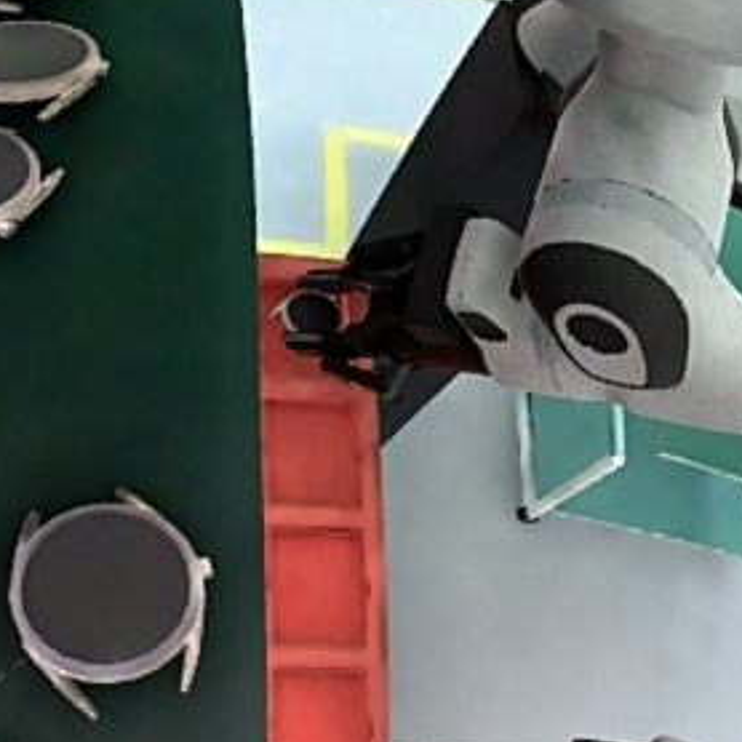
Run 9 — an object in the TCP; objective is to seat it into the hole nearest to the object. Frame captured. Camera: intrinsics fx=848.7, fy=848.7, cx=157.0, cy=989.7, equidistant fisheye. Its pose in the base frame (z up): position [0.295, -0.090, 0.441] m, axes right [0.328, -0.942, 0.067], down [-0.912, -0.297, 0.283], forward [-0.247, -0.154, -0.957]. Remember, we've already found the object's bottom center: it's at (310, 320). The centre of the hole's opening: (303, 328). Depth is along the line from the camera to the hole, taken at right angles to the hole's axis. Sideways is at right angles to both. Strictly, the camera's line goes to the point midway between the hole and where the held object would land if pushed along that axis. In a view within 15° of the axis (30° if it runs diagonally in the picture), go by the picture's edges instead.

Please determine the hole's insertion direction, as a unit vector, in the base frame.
[0.00, 0.00, -1.00]

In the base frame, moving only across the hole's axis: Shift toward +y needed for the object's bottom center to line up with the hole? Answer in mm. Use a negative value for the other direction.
+2.4

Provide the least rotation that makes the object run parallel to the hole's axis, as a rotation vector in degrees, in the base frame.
[-2, 1, 0]

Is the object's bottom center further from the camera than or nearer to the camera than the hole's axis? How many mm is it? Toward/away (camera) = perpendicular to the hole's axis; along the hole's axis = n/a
Can't tell exactly from this view: somewhere between 3.0 mm nearer and 8.0 mm further. I'd look again from closer, or from another side.

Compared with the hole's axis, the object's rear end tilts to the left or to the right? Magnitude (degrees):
right, 2 degrees
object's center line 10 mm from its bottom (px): (314, 314)
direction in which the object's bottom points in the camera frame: [-0.10, -0.31, 0.94]
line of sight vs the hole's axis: 31 degrees
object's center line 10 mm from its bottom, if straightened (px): (313, 314)
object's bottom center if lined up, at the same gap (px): (305, 323)
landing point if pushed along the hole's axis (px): (308, 324)
